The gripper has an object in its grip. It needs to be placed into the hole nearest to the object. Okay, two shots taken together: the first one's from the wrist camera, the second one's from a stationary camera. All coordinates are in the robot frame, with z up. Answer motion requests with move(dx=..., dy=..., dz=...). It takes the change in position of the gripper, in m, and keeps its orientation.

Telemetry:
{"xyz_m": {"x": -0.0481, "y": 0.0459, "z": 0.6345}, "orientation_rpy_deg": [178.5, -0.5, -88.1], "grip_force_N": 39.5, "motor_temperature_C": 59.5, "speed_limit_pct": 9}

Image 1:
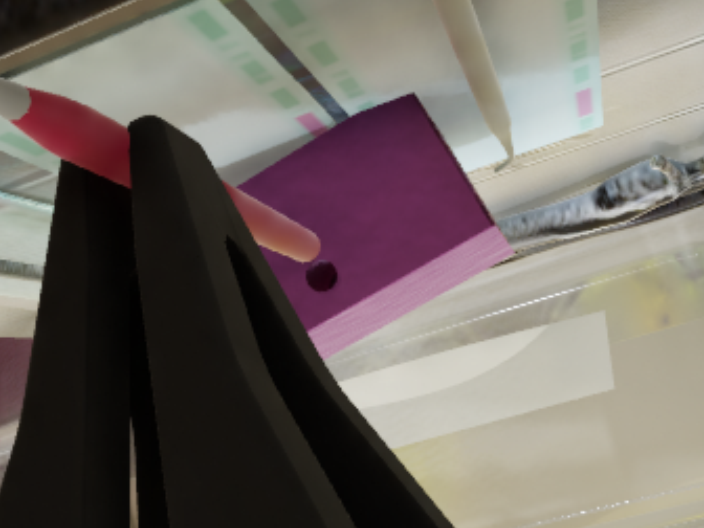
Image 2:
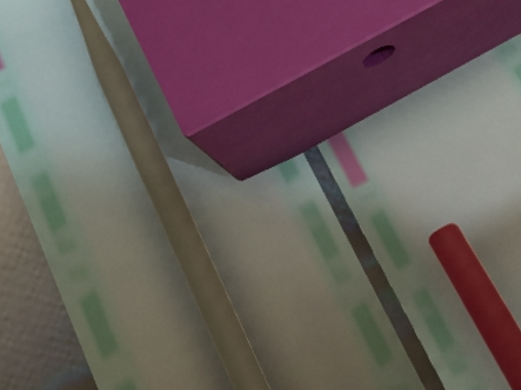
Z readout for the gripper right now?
0.6345
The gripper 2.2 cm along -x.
move(dx=-0.0220, dy=0.0000, dz=0.0000)
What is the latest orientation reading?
[178.5, -0.5, -88.1]
